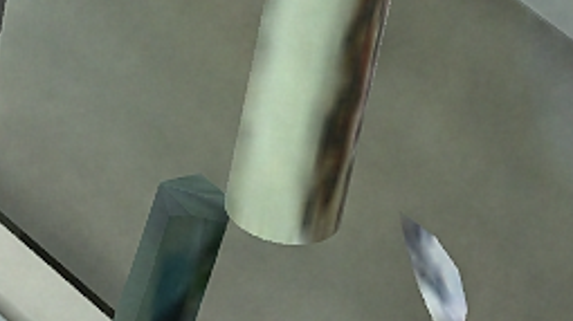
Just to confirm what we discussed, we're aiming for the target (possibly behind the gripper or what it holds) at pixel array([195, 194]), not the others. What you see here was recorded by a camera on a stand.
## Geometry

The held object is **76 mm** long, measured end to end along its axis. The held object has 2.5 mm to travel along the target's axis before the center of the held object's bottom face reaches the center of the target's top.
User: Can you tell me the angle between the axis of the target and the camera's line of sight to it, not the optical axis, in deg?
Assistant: 57

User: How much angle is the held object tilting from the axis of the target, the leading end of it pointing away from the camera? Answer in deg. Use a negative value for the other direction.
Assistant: -1

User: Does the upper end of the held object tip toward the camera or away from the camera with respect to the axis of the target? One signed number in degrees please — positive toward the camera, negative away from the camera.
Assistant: -1

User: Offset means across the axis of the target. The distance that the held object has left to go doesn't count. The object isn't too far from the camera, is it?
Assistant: No, it isn't.

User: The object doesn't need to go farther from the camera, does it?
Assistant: Yes, it does.

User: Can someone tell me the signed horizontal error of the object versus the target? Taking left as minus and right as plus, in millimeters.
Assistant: +9.2 mm

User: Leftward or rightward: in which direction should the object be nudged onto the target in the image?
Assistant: Leftward

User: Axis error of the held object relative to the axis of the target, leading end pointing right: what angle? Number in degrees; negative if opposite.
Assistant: 5

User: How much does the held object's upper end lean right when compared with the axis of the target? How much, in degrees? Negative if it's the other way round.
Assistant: -5

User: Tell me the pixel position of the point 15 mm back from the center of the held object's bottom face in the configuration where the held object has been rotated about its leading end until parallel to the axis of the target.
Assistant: (319, 94)

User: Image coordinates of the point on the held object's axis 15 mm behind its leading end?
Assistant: (308, 89)

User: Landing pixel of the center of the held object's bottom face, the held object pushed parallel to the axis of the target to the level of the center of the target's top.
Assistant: (276, 230)

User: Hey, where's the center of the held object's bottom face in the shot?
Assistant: (282, 211)

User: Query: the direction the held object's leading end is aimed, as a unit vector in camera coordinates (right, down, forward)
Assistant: [-0.18, 0.84, 0.51]
